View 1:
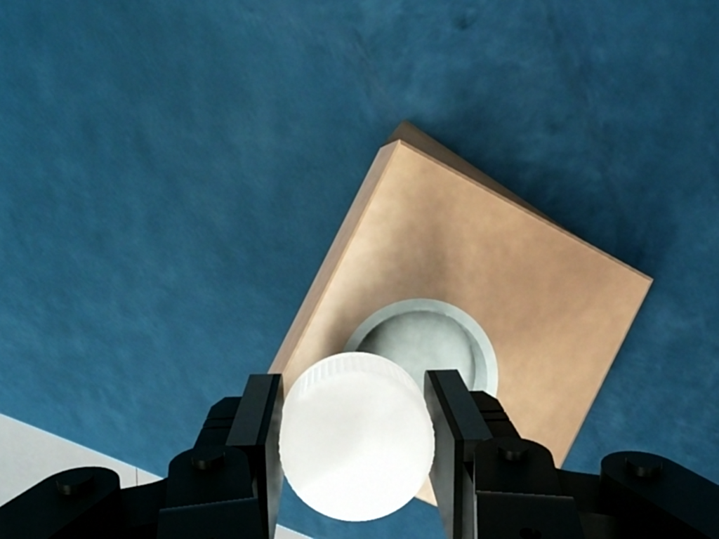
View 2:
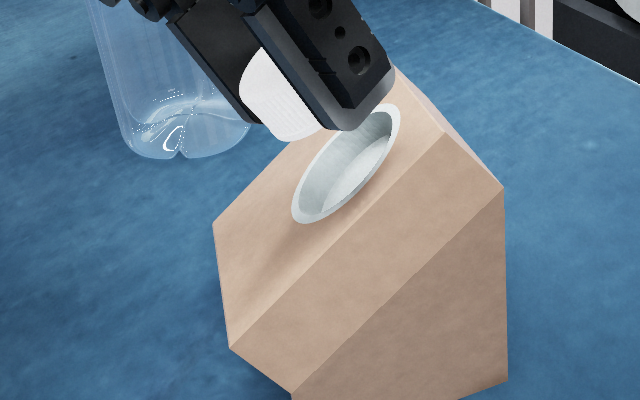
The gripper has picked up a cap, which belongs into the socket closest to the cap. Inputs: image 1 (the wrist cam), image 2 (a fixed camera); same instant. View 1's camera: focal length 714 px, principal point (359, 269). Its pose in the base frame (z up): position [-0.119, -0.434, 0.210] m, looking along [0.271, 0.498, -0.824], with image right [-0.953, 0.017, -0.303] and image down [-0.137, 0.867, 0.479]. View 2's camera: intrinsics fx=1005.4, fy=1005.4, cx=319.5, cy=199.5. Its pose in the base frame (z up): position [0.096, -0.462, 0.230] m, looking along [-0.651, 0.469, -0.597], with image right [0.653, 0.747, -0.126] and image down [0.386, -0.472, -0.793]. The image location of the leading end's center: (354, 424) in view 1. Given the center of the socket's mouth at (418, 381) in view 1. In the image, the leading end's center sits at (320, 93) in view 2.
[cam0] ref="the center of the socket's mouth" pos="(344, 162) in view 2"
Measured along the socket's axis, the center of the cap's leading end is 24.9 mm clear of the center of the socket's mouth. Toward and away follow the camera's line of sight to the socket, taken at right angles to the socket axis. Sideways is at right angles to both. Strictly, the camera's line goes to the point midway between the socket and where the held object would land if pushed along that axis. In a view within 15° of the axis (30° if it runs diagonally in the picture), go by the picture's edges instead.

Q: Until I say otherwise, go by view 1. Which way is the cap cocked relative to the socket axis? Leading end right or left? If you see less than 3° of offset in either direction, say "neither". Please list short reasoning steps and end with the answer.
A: Leading end at (354, 424)
10 mm back along its center line: (356, 439)
If it were straight, that would be at (363, 438)
The difference has a component of 6.7 px left
At about 4.85 px/mm, that's 6.7 / 4.85 = 1.4 mm
Its tail end leans asin(1.4 / 10) = 8° that way, so its leading end points right
So: right
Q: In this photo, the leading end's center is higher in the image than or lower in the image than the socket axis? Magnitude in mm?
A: lower, 2.7 mm
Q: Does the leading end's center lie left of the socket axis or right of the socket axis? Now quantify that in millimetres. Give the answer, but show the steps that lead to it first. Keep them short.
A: Leading end at (354, 424), socket at (418, 381)
Gap along the axis ≈ 24.9 mm
Pushed straight in, it lands at (337, 395)
Its miss has a component of 81.3 px left
Scale that way ≈ 3.86 px/mm
Offset = 81.3 / 3.86 = 21.1 mm
So: left, 21.1 mm
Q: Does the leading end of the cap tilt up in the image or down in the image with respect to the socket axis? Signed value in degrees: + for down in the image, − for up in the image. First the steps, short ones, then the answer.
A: Leading end at (354, 424)
10 mm back along its center line: (356, 439)
If it were straight, that would be at (363, 438)
The difference has a component of 1.2 px down in the image
At about 4.82 px/mm, that's 1.2 / 4.82 = 0.2 mm
Its tail end leans asin(0.2 / 10) = 1° that way, so its leading end points up in the image
So: -1
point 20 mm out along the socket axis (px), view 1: (441, 401)
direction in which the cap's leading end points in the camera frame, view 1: [-0.05, -0.10, 0.99]
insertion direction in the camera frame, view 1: [-0.18, -0.07, 0.98]
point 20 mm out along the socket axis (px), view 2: (293, 117)
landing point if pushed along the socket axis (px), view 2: (387, 153)
